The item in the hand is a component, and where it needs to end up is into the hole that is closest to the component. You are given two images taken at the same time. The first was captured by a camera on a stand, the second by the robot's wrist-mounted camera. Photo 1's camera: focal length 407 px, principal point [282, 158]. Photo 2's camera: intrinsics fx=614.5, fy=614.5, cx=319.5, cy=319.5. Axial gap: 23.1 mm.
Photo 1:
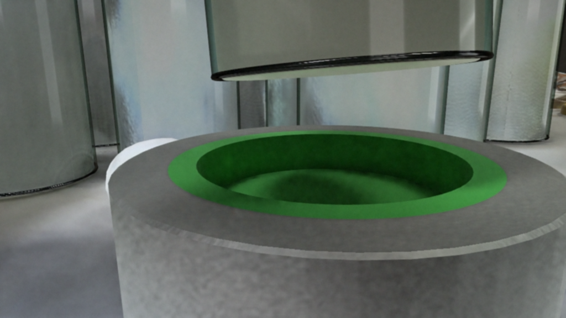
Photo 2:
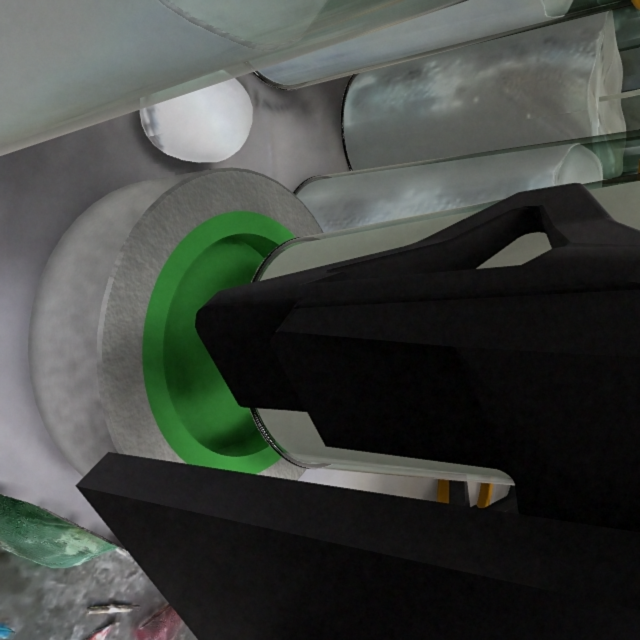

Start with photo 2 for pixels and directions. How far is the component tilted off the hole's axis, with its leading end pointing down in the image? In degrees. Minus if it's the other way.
5.7

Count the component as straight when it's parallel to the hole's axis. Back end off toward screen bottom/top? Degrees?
Toward screen top, 5.7°

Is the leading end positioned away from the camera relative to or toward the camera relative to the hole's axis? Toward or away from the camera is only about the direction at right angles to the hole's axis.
away

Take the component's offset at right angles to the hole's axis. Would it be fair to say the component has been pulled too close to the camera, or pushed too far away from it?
pushed
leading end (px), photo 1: [344, 72]
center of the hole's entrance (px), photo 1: [329, 158]
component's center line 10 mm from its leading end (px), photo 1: [343, 33]
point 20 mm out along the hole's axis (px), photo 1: [331, 84]
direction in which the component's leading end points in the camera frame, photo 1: [0.07, 0.98, 0.17]
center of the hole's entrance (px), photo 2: [251, 344]
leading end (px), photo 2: [317, 351]
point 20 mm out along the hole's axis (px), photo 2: [300, 348]
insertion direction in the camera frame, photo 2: [-0.80, -0.03, 0.60]
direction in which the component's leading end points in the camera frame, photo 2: [-0.81, 0.07, 0.58]
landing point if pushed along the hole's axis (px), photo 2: [261, 347]
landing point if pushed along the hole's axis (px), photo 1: [342, 155]

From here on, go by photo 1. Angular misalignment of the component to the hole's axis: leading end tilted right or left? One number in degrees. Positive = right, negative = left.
4.2

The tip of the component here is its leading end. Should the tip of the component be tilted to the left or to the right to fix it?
The tip should be tilted to the left.
